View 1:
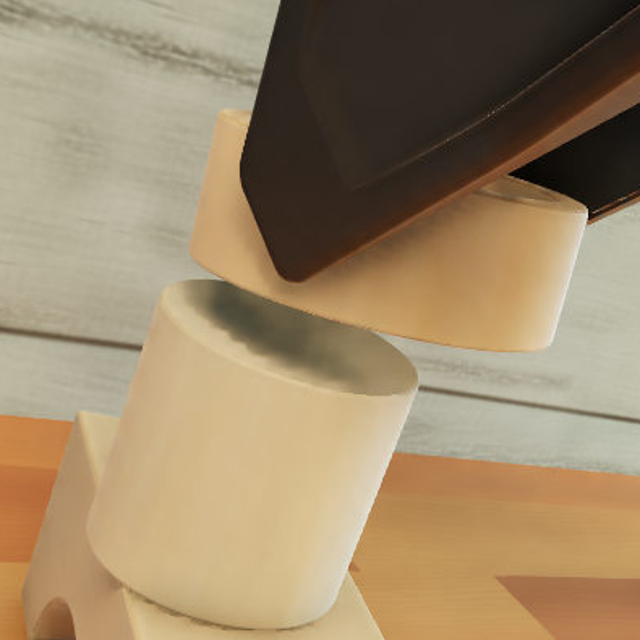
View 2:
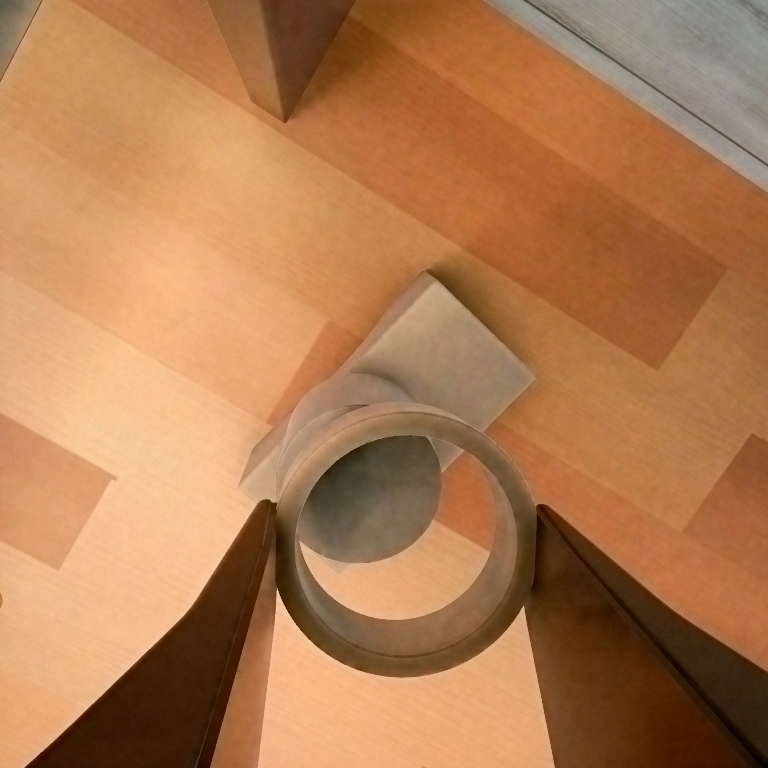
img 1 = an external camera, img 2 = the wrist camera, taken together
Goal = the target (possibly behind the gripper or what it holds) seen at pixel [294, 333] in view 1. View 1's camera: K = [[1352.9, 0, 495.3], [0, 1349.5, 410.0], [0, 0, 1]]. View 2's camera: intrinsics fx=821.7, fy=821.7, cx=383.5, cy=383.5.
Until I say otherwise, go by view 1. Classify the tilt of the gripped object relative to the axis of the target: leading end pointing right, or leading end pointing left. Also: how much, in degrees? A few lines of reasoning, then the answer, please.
Leading end at (373, 294)
10 mm back along its center line: (395, 205)
If it were straight, that would be at (405, 209)
The difference has a component of 10.1 px left
At about 9.44 px/mm, that's 10.1 / 9.44 = 1.1 mm
Its back end leans asin(1.1 / 10) = 6° that way, so its leading end points right
Answer: right, 6°

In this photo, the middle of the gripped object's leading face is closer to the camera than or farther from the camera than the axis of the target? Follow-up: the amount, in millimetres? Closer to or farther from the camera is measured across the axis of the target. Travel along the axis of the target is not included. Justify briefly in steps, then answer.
View 1: leading end at (373, 294), target at (294, 333)
View 2: leading end at (397, 522), target at (359, 486)
Let g be the gap along the axis, d the offset away from view 1's camera, and s the offset to the right in view 1
s ≈ 6.5 mm
In view 1 it looks 6.9 mm out along the axis: 0.95 g + 0.3 d - 0.01 s = 6.9
In view 2 it looks 6.1 mm across the axis (right is positive): 0.93 d + 0.37 s = 6.1
Solving: g = 6.1 mm, d = 4.0 mm
Answer: farther, 4.0 mm

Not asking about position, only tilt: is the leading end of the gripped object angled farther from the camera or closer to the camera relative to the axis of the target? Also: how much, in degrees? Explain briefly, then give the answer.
If it were straight, the gripped object would be seen about 75° from end-on
It's seen about 80° from end-on
Its back end leans 80 - 75 = 5° farther from the camera, so its leading end points closer to the camera
Answer: closer, 5°
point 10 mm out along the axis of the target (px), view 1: (324, 247)
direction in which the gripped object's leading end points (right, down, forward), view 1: [-0.26, 0.94, 0.23]
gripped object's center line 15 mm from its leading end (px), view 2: (407, 546)
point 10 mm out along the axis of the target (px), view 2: (360, 506)
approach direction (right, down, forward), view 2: [-0.05, -0.20, 0.98]
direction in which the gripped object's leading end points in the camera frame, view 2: [-0.08, -0.07, 0.99]
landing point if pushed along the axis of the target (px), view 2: (395, 509)
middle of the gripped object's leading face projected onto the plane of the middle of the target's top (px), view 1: (354, 344)

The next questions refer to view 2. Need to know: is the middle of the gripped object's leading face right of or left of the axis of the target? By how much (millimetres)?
right, 5.8 mm

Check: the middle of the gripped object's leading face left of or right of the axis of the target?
right

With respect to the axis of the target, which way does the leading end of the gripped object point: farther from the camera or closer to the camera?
farther

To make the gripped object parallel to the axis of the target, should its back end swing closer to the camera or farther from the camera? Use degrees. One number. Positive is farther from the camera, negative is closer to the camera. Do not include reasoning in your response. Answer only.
7
